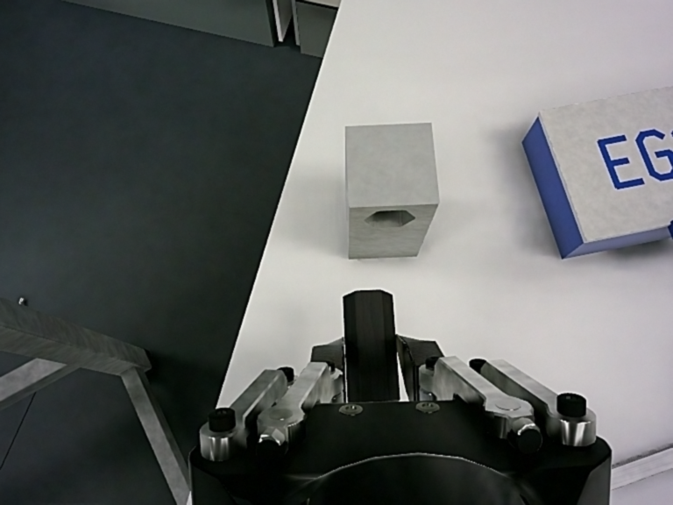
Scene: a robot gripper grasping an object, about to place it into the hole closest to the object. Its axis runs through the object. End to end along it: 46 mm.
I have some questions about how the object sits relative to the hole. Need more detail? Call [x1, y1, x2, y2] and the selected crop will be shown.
[230, 170, 490, 430]
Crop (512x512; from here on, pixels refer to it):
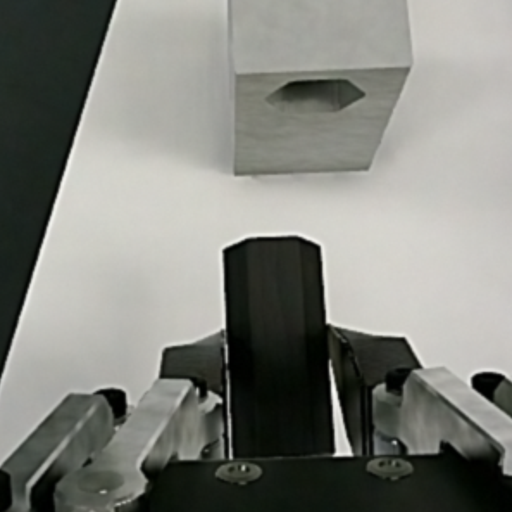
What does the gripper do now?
Move the object 12.1 mm right. Then guide it straight in.
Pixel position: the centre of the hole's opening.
(314, 97)
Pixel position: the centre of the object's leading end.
(271, 245)
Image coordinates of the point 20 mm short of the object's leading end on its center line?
(276, 334)
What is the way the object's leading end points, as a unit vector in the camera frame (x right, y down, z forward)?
[-0.04, -0.96, 0.29]
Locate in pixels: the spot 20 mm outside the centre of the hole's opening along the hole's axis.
(320, 178)
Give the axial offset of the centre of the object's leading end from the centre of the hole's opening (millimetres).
34.9
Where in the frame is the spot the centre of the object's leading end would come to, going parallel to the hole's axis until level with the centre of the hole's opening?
(263, 100)
